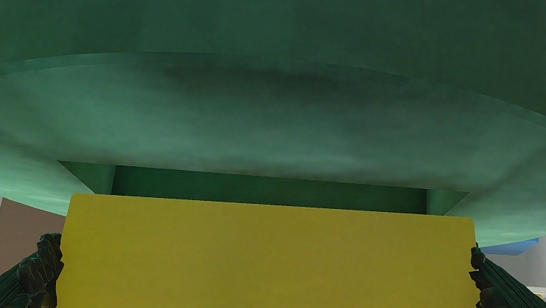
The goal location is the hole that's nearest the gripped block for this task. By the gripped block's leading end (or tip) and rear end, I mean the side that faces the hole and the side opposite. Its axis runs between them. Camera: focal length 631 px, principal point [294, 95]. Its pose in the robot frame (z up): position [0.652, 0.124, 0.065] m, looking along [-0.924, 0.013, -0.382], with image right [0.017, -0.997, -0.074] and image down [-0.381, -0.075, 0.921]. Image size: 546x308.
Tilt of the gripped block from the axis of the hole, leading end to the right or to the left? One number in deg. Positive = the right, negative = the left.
-1
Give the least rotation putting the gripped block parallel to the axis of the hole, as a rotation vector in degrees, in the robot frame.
[-1, -9, 0]
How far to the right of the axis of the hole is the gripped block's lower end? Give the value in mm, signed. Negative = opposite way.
+2
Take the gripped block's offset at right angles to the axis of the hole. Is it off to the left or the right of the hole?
right
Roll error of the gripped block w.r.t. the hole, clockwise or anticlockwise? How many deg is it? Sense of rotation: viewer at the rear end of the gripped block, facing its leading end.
clockwise, 1°
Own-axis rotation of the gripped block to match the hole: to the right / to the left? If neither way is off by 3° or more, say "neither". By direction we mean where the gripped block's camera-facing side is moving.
neither
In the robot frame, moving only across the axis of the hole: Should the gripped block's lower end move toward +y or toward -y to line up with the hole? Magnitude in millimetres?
+y, 2 mm
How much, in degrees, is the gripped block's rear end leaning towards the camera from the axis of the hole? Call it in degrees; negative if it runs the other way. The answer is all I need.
+9
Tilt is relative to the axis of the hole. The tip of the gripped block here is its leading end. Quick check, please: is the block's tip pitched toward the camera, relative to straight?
No
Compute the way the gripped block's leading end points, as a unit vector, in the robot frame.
[-0.15, 0.02, -0.99]
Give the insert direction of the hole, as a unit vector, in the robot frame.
[0.00, 0.00, -1.00]
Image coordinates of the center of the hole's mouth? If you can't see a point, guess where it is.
[265, 199]
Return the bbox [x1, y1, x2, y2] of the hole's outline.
[56, 160, 470, 230]
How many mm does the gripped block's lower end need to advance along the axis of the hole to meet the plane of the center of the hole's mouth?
5 mm
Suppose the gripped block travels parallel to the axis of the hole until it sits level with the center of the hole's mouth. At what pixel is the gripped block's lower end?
[274, 201]
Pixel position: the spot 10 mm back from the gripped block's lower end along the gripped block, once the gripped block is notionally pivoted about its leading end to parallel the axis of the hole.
[266, 297]
